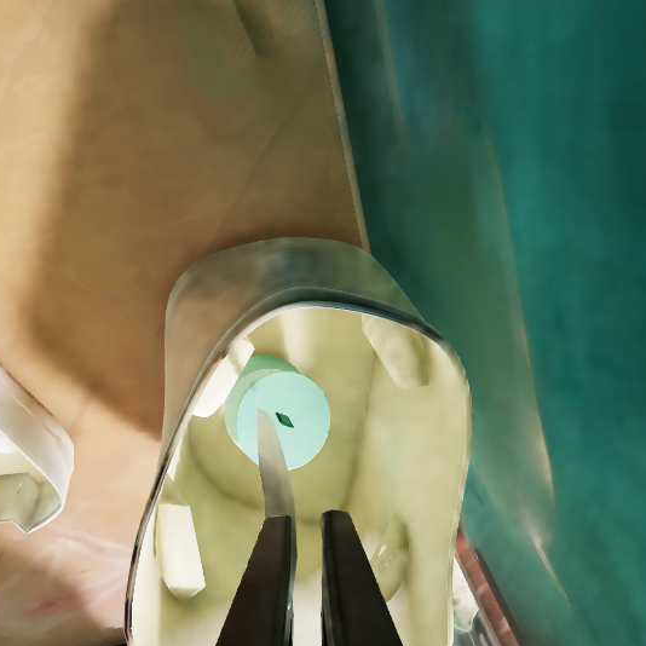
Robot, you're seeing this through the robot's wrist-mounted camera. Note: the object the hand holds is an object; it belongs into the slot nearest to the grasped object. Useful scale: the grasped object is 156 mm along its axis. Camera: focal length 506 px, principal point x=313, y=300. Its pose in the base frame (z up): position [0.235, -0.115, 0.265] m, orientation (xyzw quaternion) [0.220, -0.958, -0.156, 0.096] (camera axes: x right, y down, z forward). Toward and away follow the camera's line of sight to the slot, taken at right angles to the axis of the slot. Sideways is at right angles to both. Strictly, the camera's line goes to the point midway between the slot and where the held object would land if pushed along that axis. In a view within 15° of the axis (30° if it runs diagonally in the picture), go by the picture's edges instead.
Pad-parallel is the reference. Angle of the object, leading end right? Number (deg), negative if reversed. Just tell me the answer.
-5
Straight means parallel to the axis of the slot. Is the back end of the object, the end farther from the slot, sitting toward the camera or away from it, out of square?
Toward the camera
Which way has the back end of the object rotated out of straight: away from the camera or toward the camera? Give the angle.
Toward the camera, 9°
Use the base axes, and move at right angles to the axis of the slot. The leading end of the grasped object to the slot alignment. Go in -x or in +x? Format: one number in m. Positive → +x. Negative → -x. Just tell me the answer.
-0.0116
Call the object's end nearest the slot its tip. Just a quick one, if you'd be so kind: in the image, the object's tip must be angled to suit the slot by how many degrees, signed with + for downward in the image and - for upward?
+8°
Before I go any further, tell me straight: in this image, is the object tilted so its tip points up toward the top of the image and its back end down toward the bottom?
Yes
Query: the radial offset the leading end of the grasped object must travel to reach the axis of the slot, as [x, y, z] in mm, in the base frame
[-11.6, 0.1, 0.0]
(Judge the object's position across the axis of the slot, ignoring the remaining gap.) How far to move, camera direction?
11.5 mm away from the camera.
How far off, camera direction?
11.5 mm too close to the camera.
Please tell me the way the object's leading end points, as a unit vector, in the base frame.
[-0.17, 0.36, -0.92]
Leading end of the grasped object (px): x=264, y=413
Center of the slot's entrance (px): x=284, y=420
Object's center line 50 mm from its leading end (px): x=267, y=436
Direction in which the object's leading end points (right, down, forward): [-0.12, 0.06, 0.99]
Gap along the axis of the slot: 0.0063 m
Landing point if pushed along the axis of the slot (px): x=261, y=411
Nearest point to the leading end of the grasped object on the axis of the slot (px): x=288, y=421
